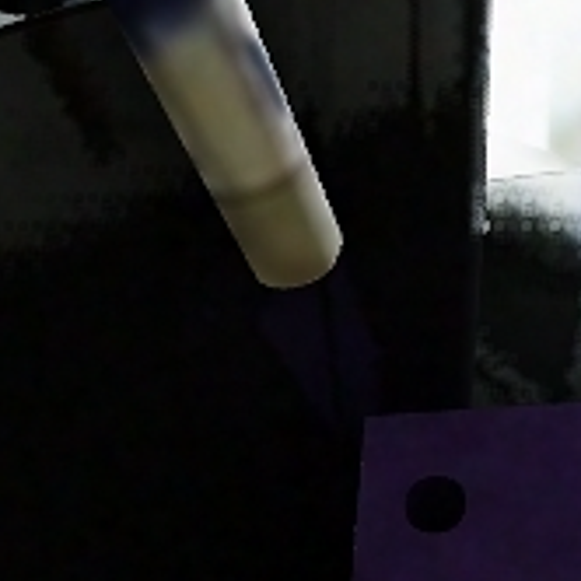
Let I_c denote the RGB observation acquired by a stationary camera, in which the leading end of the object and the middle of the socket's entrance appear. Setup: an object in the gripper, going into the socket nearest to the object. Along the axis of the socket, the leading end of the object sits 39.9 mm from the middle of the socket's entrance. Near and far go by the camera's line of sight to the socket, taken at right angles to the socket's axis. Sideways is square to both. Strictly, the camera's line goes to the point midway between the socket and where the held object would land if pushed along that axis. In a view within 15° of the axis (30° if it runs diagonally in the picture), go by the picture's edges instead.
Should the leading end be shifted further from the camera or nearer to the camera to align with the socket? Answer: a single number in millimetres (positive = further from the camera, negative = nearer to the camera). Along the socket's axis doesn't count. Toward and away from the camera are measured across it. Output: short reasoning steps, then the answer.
Leading end at (302, 263), socket at (435, 503)
Gap along the axis ≈ 39.9 mm
Pushed straight in, it lands at (408, 474)
Its miss has a component of 38.0 px further from the camera
Scale that way ≈ 6.88 px/mm
Offset = 38.0 / 6.88 = 5.5 mm
Final answer: -5.5
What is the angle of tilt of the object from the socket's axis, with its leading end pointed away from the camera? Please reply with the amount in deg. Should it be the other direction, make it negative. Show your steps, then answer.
If it were straight, the object would be seen about 50° from end-on
It's seen about 55° from end-on
Its tail end leans 55 - 50 = 5° further from the camera, so its leading end points nearer to the camera
Final answer: -5
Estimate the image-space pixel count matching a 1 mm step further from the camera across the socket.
7.1
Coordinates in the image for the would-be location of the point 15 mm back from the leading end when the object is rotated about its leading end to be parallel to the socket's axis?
(225, 112)
